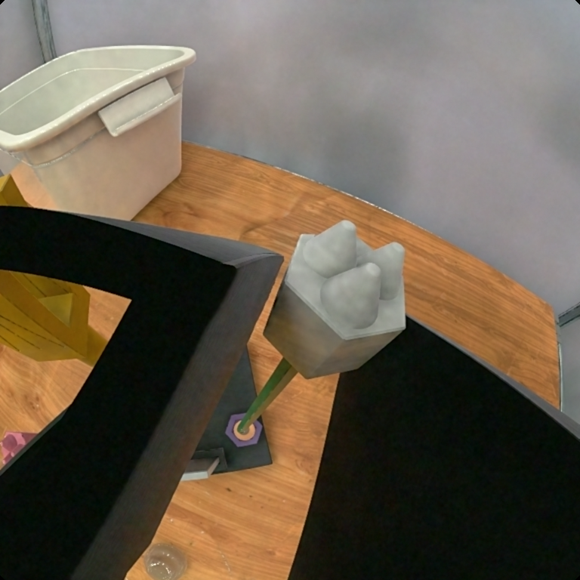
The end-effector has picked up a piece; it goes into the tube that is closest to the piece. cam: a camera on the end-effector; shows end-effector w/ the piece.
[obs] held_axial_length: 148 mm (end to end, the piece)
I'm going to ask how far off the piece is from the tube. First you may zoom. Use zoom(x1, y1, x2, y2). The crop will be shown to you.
zoom(180, 380, 280, 480)
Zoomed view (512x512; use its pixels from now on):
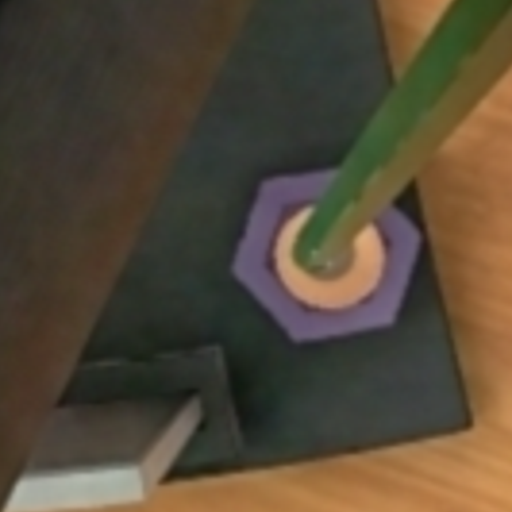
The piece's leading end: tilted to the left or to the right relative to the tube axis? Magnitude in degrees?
Left, 6.4 degrees
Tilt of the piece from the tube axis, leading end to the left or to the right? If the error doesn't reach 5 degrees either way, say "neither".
Left
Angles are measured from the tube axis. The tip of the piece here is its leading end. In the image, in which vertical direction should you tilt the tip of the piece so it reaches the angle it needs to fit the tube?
Up
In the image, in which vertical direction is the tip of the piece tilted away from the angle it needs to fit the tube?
Down
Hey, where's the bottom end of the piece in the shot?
(308, 256)
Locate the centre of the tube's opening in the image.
(329, 256)
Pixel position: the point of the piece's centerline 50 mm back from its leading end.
(376, 170)
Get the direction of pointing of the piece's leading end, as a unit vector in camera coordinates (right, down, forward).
[-0.27, 0.59, 0.76]
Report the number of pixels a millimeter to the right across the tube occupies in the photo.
8.5
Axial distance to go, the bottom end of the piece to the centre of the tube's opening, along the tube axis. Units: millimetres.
Can't tell exactly from nearly end-on: roughly 0 to 16 mm. A side view would settle it.
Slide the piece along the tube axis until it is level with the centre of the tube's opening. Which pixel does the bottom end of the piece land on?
(308, 255)
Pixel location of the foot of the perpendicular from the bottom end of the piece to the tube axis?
(330, 256)
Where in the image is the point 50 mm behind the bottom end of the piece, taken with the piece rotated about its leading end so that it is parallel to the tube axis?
(305, 260)
